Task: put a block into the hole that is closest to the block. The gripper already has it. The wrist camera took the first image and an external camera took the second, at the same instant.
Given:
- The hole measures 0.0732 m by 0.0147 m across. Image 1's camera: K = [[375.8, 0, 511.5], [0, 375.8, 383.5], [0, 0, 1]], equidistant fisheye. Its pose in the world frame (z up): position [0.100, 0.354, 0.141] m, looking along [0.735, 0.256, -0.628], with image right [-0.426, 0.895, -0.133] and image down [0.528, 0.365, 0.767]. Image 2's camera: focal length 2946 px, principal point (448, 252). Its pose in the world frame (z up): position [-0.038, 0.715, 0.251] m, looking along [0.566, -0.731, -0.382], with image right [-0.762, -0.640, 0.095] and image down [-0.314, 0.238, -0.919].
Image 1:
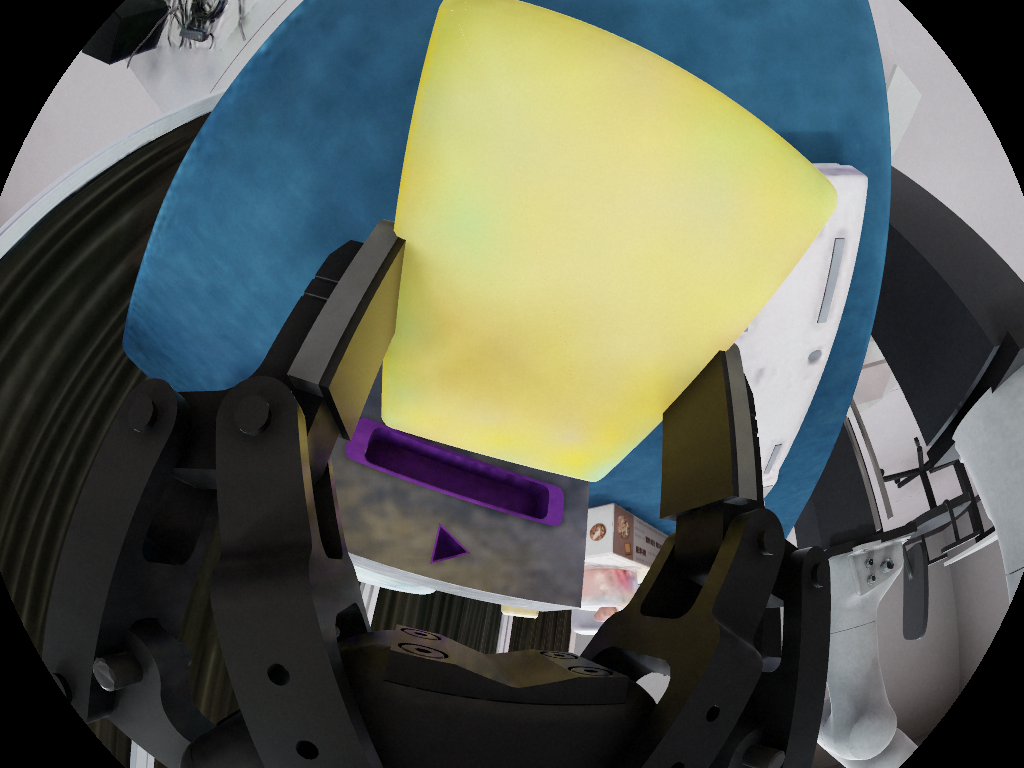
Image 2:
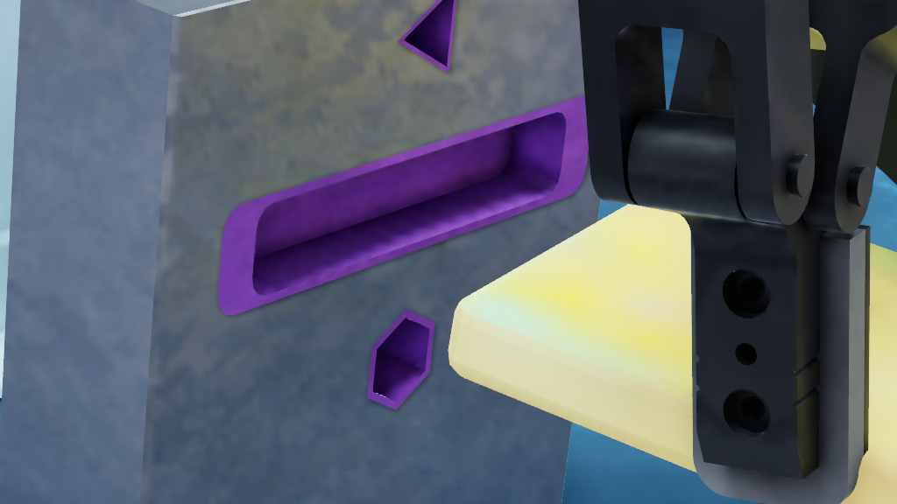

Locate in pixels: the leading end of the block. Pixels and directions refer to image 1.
(494, 444)
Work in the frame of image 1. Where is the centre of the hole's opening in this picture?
(462, 476)
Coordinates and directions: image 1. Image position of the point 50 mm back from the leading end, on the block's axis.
(555, 324)
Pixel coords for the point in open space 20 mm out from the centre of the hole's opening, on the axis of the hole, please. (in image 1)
(482, 456)
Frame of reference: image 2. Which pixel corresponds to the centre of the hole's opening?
(418, 199)
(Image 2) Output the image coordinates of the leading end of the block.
(561, 263)
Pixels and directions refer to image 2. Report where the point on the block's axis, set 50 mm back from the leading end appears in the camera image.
(866, 380)
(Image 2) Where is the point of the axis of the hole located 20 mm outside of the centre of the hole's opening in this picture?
(519, 239)
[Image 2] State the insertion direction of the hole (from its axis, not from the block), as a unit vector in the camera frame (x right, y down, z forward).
[-0.76, -0.31, 0.57]
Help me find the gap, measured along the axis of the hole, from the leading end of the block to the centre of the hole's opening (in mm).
29 mm
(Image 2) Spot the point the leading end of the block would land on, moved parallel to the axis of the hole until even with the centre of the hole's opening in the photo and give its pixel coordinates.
(415, 204)
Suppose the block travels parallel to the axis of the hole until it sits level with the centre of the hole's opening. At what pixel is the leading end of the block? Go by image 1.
(464, 475)
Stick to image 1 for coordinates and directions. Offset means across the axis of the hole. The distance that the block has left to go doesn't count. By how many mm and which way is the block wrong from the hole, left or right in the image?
1 mm right
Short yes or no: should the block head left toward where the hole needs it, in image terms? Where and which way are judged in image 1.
Yes
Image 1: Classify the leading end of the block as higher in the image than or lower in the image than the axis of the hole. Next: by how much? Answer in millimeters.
Higher, 1 mm
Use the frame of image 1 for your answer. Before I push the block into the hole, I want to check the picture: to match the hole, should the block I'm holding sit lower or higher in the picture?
lower
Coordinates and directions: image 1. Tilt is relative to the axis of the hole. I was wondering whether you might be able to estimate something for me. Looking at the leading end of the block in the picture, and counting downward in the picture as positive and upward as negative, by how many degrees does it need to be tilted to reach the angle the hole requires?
-5°
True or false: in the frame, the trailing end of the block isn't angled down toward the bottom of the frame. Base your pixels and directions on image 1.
True
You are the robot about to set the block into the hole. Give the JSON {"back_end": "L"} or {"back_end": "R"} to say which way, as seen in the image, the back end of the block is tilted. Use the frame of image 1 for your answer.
{"back_end": "L"}
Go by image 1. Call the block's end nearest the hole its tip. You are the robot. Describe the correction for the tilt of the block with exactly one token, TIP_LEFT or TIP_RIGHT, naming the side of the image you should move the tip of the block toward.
TIP_LEFT
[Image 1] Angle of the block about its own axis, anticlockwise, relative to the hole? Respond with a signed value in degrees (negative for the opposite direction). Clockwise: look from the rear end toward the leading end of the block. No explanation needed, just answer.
0
